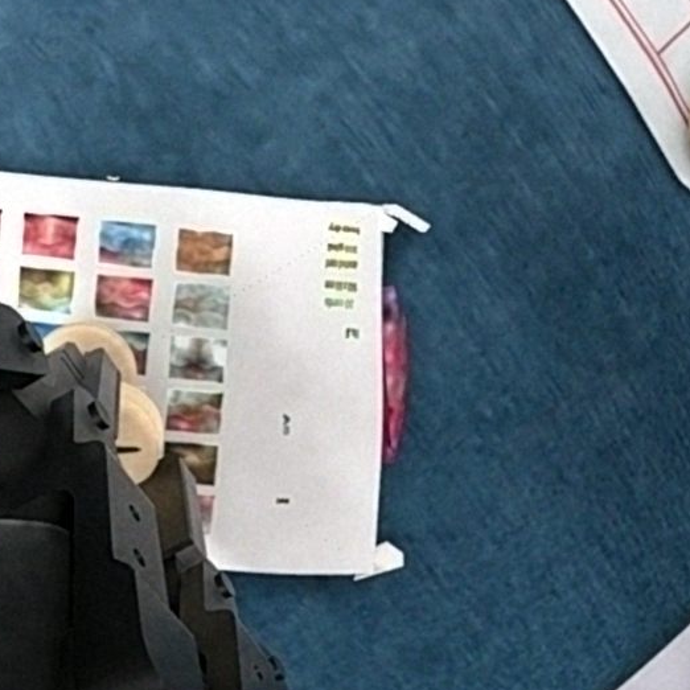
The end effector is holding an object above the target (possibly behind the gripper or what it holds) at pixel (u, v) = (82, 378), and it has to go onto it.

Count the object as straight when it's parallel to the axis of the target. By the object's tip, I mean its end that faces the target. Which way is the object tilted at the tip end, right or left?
Right

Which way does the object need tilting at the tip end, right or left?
Left

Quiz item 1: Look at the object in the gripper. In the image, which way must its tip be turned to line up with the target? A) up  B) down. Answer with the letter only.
B

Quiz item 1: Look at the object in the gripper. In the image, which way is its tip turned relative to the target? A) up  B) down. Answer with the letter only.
A

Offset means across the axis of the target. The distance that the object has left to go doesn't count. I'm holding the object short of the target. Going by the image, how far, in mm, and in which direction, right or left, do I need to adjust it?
6.1 mm, left

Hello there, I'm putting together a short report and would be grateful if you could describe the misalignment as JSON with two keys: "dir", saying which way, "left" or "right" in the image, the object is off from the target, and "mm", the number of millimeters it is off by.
{"dir": "right", "mm": 6.1}

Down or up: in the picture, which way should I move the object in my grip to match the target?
up

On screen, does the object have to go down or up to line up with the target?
Up

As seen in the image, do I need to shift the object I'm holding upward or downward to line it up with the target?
upward
